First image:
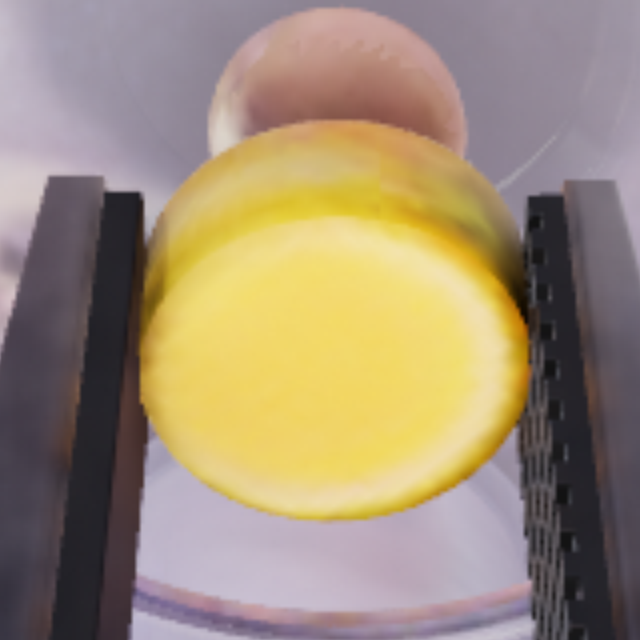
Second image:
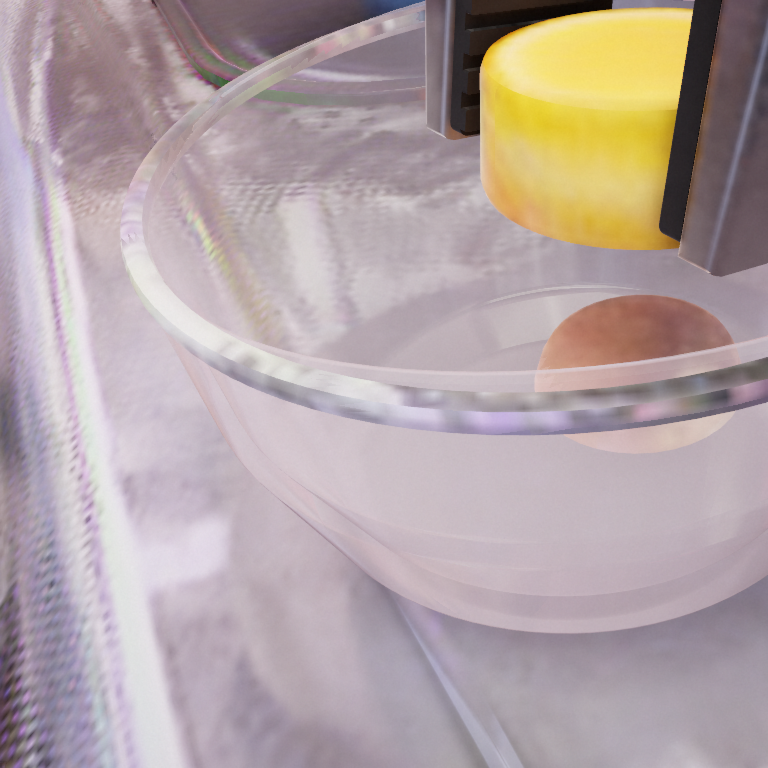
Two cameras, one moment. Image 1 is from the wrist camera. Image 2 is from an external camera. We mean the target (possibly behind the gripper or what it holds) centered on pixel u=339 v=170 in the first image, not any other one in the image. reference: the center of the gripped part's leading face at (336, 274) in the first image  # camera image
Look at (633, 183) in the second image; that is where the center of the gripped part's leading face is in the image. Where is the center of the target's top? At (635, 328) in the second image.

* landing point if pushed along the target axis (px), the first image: (339, 167)
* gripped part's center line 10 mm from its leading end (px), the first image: (333, 344)
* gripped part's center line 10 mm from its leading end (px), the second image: (638, 92)
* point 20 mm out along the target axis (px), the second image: (635, 176)
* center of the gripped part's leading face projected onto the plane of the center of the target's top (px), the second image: (633, 329)
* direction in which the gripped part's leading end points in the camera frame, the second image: [0.09, 0.80, 0.59]
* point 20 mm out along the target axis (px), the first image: (335, 281)
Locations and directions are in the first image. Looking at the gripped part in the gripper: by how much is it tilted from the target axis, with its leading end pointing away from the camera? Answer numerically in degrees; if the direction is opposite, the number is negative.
-4
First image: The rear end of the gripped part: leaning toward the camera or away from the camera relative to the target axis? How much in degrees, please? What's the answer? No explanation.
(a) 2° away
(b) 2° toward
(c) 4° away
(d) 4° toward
c
